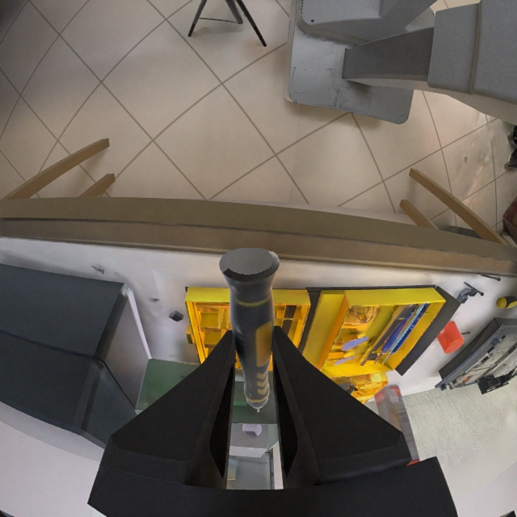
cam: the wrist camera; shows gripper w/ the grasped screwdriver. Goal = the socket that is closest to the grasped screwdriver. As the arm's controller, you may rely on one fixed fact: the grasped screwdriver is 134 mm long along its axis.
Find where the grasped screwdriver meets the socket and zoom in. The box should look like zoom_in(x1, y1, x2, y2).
zoom_in(220, 360, 320, 460)
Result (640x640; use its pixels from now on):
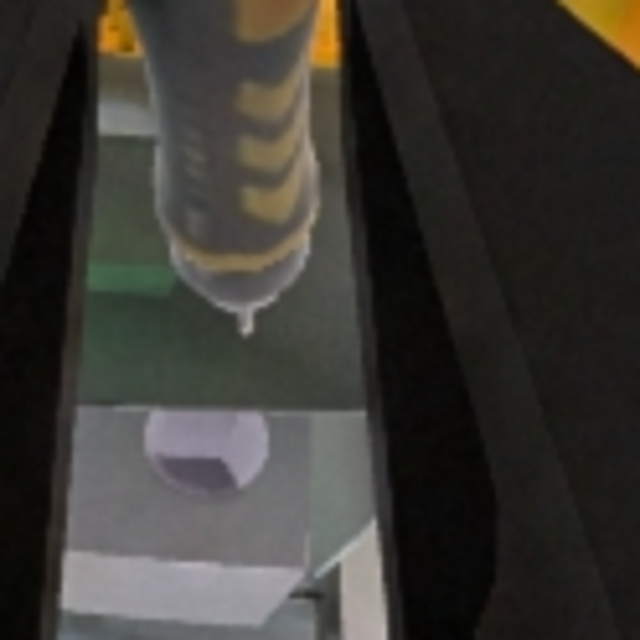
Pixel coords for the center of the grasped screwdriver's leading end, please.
(245, 329)
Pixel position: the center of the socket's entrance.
(206, 439)
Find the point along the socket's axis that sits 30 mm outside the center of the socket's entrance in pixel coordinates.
(229, 380)
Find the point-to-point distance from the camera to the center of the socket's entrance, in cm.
24.2 cm
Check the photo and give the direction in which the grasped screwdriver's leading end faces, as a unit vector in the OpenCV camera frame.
[0.02, 0.82, 0.58]
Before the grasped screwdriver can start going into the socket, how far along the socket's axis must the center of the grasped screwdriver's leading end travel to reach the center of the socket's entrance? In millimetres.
Unclear at this size: about 35 to 60 mm. A closer look would settle it.
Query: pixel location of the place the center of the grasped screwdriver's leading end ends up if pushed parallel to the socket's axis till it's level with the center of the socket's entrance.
(204, 436)
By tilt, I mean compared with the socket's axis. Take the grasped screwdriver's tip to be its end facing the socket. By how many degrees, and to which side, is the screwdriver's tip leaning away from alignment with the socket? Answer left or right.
8 degrees, right
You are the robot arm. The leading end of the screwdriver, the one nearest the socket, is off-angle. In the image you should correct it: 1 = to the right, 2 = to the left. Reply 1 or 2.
2
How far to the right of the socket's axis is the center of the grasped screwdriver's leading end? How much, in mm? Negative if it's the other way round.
0
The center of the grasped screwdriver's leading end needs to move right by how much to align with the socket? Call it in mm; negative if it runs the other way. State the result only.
0
